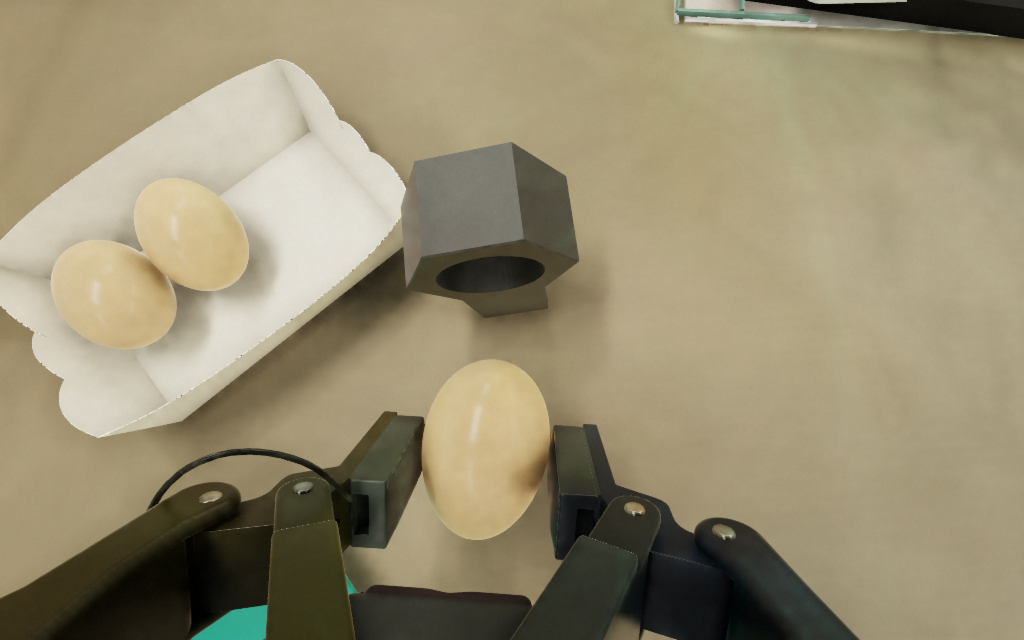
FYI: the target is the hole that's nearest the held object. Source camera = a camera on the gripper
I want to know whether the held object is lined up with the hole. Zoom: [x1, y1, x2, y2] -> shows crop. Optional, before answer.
[260, 100, 730, 570]
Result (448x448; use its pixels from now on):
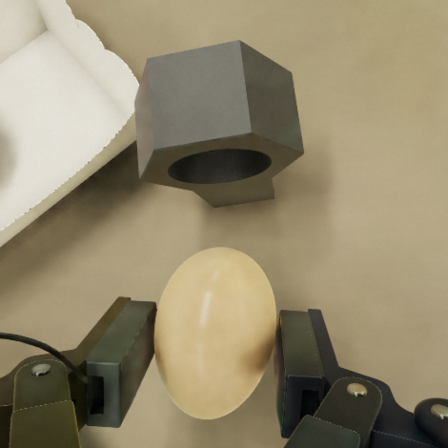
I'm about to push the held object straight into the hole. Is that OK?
No. Swing the held object's rear end 15.0° right and 15.0° to the near side, pivoting on its leading end. Move the held object 13.1 mm to the far side. Then guide it straight in.
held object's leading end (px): (227, 248)
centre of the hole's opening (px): (220, 168)
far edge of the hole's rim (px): (221, 183)
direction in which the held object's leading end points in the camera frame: [0.15, -0.99, -0.02]
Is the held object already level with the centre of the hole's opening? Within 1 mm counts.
no
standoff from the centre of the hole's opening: 33.9 mm
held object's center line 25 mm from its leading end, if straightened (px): (235, 320)
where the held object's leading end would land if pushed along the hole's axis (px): (217, 157)
